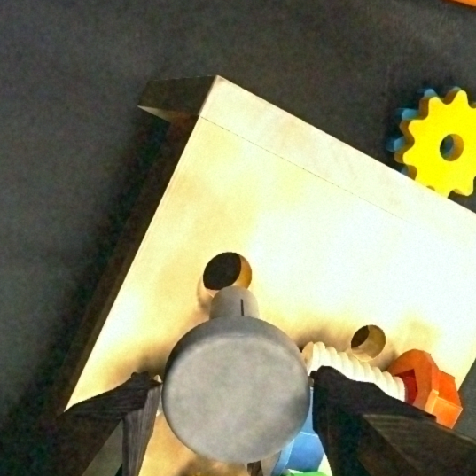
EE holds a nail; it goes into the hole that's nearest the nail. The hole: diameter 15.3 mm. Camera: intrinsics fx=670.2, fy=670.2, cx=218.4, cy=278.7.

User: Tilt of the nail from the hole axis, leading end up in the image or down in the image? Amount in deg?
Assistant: Up, 4 degrees

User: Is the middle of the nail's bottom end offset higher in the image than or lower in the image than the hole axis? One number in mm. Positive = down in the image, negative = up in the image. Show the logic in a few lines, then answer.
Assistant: Leading end at x=234, y=307, hole at x=227, y=276
Gap along the axis ≈ 9.7 mm
Pushed straight in, it lands at x=225, y=297
Its miss has a component of 21.0 px down in the image
Scale that way ≈ 3.15 px/mm
Offset = 21.0 / 3.15 = 6.7 mm
So: 6.7

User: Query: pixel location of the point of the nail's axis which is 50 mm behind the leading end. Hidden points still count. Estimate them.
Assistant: x=235, y=391

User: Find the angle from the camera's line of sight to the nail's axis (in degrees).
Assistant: 22 degrees

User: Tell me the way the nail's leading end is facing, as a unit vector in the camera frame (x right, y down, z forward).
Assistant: [0.02, -0.33, 0.94]

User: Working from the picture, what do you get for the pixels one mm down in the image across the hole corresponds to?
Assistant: 3.2

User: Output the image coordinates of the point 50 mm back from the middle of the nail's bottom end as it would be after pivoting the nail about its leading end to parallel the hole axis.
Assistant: x=295, y=376
